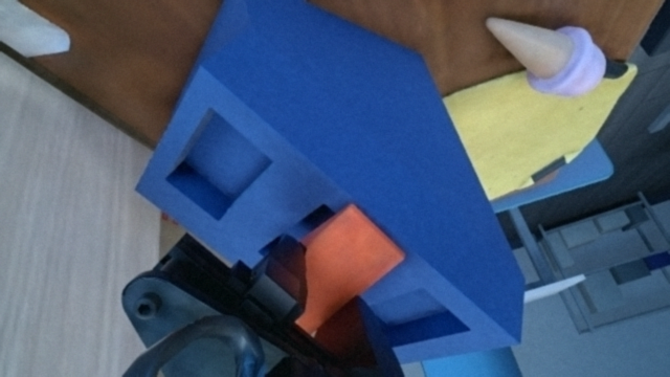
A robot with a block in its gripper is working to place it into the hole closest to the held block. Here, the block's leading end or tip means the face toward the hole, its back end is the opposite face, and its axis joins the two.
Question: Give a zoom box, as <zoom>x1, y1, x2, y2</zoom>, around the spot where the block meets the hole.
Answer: <zoom>190, 37, 530, 377</zoom>
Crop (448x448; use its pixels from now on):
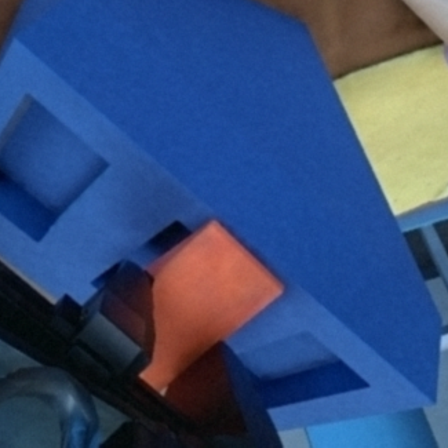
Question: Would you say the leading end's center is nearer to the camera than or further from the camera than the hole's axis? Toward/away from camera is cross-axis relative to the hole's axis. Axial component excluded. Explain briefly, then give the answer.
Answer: Leading end at [190, 288], hole at [163, 283]
Gap along the axis ≈ 4.1 mm
Pushed straight in, it lands at [194, 279]
Its miss has a component of 18.7 px nearer to the camera
Scale that way ≈ 1.74 px/mm
Offset = 18.7 / 1.74 = 10.7 mm
Answer: nearer
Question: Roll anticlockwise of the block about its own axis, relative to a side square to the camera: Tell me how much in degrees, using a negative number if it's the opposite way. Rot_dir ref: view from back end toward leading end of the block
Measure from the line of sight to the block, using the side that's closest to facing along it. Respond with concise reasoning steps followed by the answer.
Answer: Across its leading end, its midline runs from [155, 258] to [223, 318]
Square to the camera, that would run from [148, 267] to [231, 310]
So it's rolled about 21° clockwise
Answer: -21
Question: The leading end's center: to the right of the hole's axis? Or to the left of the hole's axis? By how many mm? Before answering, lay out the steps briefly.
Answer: Leading end at [190, 288], hole at [163, 283]
Gap along the axis ≈ 4.1 mm
Pushed straight in, it lands at [194, 279]
Its miss has a component of 26.4 px to the right
Scale that way ≈ 3.08 px/mm
Offset = 26.4 / 3.08 = 8.6 mm
Answer: 8.6 mm right
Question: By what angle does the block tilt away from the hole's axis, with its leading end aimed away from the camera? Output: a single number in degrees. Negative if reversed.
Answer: 5
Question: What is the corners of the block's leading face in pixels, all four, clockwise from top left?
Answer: [109, 291], [213, 217], [287, 285], [171, 344]
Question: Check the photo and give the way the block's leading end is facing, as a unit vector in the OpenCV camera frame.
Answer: [0.35, -0.58, 0.73]
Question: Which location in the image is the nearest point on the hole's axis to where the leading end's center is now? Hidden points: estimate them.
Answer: [158, 292]
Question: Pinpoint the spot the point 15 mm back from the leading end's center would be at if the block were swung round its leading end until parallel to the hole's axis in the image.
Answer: [171, 327]
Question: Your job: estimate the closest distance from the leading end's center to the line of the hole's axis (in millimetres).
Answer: 13.7
